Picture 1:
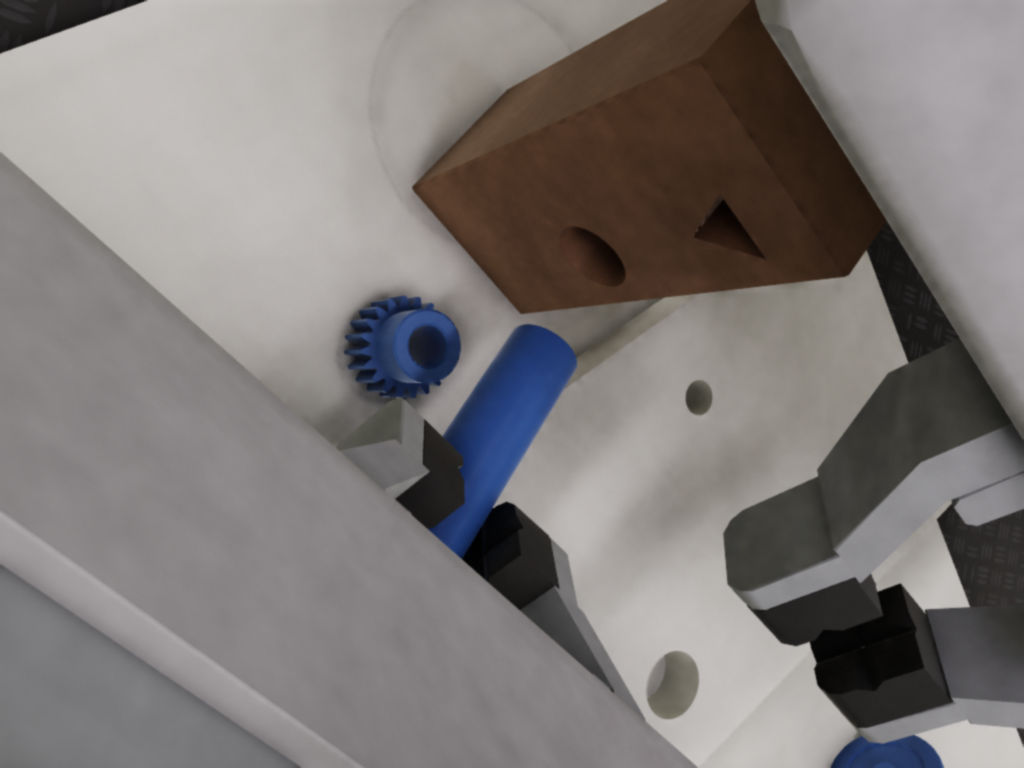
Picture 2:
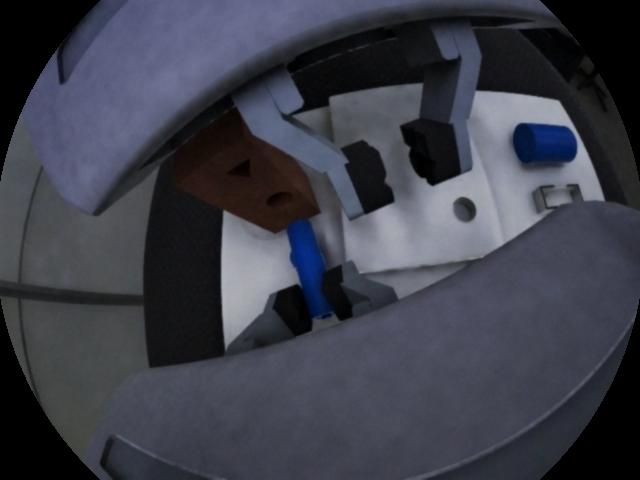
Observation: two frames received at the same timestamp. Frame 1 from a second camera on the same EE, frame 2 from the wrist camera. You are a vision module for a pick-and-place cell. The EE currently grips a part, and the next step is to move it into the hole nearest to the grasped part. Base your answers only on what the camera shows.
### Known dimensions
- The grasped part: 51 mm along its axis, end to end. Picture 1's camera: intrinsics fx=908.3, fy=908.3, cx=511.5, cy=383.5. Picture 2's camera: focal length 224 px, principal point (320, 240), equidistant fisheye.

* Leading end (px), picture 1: (545, 348)
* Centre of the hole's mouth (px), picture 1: (591, 257)
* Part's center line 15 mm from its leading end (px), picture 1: (508, 406)
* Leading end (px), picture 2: (298, 226)
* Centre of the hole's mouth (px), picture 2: (279, 199)
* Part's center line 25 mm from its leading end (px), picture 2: (311, 267)
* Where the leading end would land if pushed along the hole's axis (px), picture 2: (289, 196)
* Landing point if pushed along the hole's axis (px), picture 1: (603, 278)

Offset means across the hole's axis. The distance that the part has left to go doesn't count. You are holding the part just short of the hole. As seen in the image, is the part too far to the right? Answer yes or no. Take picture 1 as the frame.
Yes

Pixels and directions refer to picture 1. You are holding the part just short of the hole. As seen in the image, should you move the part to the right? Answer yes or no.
No

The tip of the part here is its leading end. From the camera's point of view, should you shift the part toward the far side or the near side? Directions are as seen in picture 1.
The near side

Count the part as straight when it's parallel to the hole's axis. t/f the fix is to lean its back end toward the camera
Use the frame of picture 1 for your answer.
false

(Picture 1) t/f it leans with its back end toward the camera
true

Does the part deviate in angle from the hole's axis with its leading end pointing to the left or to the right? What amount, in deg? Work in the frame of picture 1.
Left, 6°

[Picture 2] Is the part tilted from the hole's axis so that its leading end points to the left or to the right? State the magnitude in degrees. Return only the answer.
Right, 1°
